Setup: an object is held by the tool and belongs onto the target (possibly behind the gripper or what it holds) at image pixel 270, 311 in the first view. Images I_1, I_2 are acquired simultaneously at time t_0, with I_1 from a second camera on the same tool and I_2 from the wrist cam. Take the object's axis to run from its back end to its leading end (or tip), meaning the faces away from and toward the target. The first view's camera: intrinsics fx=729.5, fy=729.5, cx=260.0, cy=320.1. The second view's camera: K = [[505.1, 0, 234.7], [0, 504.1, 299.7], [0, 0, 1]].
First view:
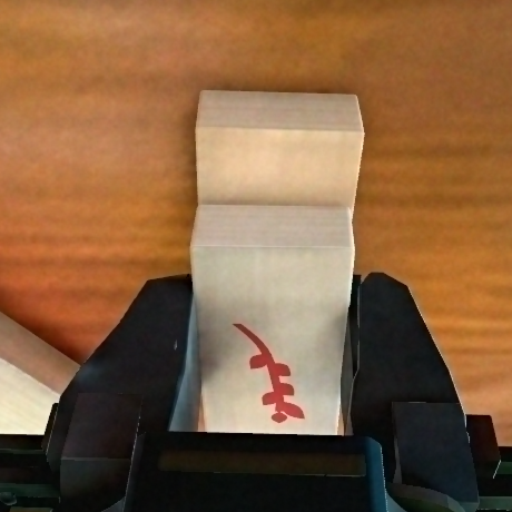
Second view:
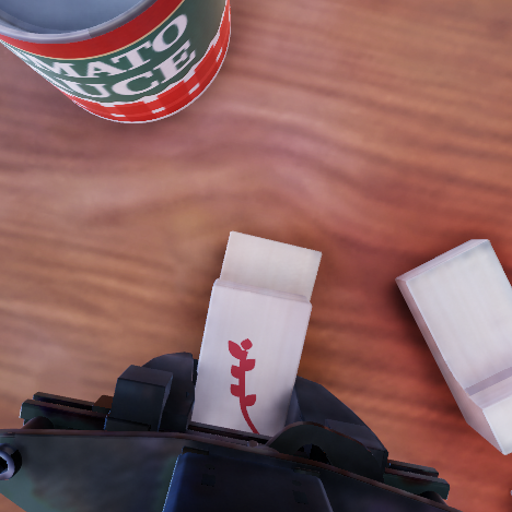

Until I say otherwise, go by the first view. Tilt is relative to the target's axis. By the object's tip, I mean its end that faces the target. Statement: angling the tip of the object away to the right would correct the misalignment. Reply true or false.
false
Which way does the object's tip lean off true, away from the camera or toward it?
Away
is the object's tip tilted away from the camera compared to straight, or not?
yes
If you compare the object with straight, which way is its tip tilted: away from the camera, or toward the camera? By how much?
Away from the camera, 3 degrees
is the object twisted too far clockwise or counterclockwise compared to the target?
counterclockwise
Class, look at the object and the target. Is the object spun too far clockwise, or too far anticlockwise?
anticlockwise
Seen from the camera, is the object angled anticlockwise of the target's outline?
Yes
